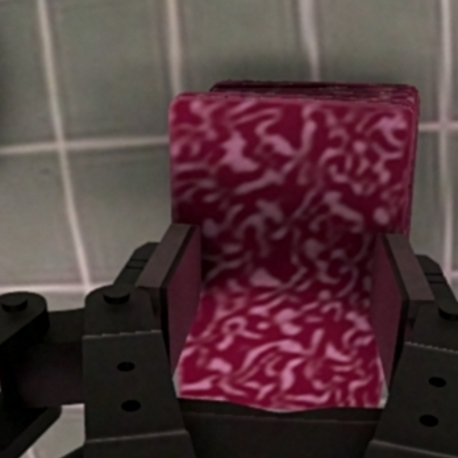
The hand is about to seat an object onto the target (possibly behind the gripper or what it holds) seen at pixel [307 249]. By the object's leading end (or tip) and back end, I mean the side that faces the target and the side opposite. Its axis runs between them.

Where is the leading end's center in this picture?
[287, 268]
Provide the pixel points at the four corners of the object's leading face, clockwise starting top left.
[172, 90], [417, 101], [378, 409], [181, 399]
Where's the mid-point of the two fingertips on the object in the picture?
[286, 273]
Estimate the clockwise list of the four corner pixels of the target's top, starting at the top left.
[203, 91], [420, 97], [391, 379], [210, 375]
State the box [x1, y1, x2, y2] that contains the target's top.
[203, 91, 420, 379]
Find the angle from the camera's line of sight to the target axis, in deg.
24 deg
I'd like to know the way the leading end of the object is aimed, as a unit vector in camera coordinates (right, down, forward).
[0.06, -0.39, 0.92]
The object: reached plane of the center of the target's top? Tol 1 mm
no
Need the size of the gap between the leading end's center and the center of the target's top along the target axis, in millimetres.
19.1 mm
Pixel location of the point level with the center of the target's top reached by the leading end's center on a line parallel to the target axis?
[287, 239]
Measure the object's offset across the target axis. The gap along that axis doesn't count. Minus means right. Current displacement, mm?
5.5 mm
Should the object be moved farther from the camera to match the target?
Yes
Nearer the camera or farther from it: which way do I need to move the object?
Farther from it.
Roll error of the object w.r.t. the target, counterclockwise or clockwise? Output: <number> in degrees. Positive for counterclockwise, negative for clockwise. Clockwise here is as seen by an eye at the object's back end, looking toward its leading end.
-1
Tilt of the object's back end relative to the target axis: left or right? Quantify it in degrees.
left, 1 deg
